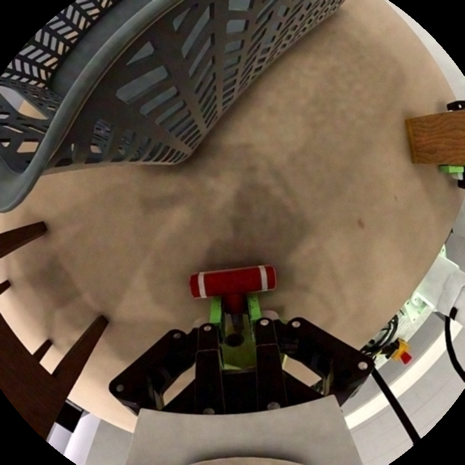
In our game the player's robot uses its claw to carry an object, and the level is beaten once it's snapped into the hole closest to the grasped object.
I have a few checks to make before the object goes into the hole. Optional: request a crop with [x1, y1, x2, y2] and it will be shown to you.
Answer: [210, 270, 310, 370]
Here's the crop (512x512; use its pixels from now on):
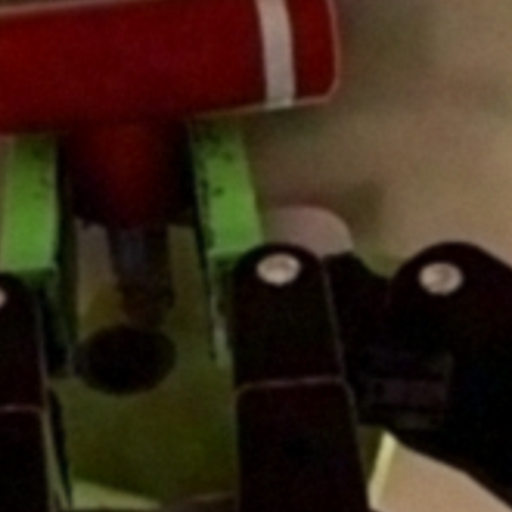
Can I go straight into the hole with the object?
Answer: Not yet. Swing the object's rear end 14 degrees toward the viewer, pivoting on its leading end. Shift the object 4.5 mm to the left and 4.3 mm toward the viewer. Then slide it straight in.
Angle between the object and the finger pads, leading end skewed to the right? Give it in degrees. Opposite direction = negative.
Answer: 0
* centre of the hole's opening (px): (125, 358)
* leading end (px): (148, 324)
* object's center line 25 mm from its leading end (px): (132, 192)
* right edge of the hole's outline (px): (166, 352)
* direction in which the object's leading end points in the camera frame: [0.11, 0.99, 0.04]
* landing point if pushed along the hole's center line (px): (149, 336)
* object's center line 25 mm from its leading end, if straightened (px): (133, 212)
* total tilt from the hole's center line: 14 degrees
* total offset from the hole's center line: 6.3 mm
